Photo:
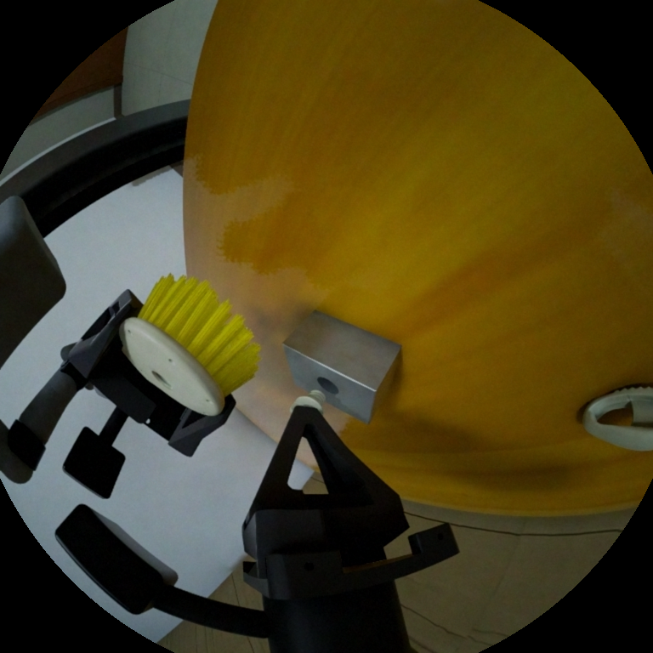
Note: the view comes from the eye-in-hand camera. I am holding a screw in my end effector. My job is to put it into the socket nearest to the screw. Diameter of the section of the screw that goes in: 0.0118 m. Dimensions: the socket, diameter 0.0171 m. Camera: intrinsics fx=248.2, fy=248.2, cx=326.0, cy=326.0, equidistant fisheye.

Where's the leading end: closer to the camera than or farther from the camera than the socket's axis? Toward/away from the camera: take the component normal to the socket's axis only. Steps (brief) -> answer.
Leading end at (318, 395), socket at (327, 385)
Gap along the axis ≈ 6.5 mm
Pushed straight in, it lands at (323, 388)
Its miss has a component of 4.9 px farther from the camera
Scale that way ≈ 0.56 px/mm
Offset = 4.9 / 0.56 = 8.8 mm
Final answer: Farther
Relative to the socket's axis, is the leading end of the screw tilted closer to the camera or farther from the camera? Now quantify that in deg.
Farther, 26°
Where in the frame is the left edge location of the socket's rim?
(317, 378)
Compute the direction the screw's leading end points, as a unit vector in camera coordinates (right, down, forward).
[0.38, -0.35, 0.86]
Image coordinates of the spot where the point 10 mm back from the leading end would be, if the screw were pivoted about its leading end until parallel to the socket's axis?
(309, 406)
